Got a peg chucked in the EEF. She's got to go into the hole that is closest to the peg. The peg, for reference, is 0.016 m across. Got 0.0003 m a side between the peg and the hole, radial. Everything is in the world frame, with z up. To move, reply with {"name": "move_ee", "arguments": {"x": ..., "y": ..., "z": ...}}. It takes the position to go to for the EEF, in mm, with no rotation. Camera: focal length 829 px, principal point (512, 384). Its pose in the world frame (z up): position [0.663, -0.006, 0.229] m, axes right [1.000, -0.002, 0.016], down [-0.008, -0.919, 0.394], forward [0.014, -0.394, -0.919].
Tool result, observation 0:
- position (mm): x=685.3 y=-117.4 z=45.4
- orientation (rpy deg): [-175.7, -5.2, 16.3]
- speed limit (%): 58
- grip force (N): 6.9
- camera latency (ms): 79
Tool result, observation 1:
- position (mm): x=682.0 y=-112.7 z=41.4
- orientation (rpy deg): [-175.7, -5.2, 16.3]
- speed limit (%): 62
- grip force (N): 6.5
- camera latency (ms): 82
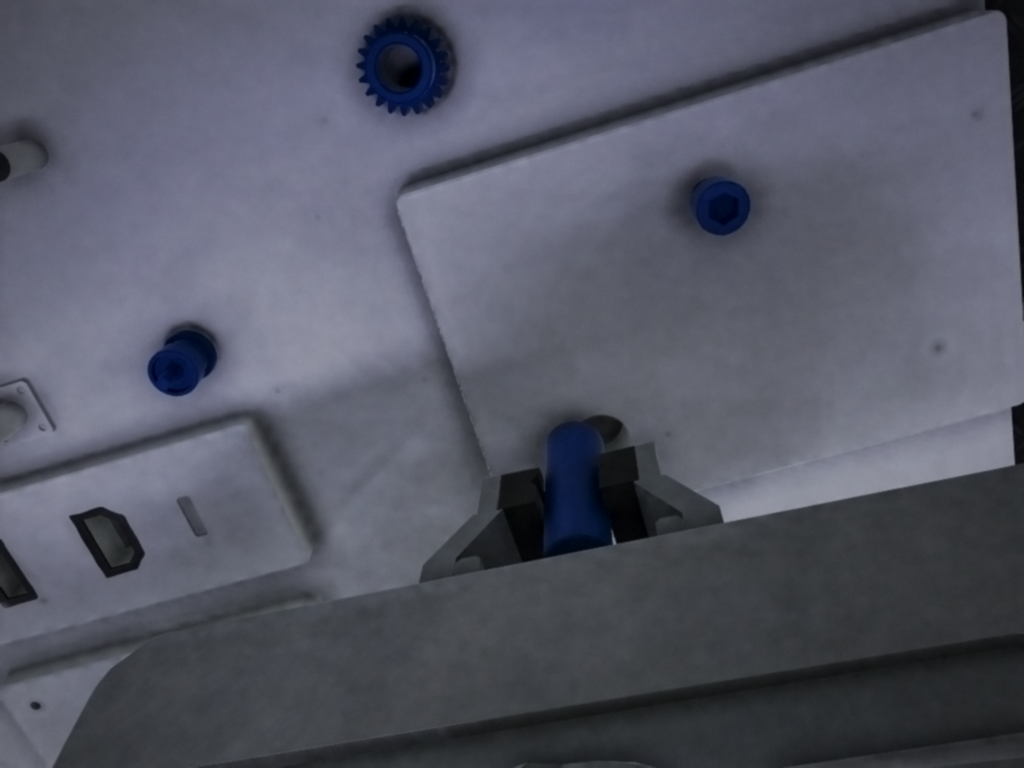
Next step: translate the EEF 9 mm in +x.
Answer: {"name": "move_ee", "arguments": {"x": 691.0, "y": -112.7, "z": 41.4}}
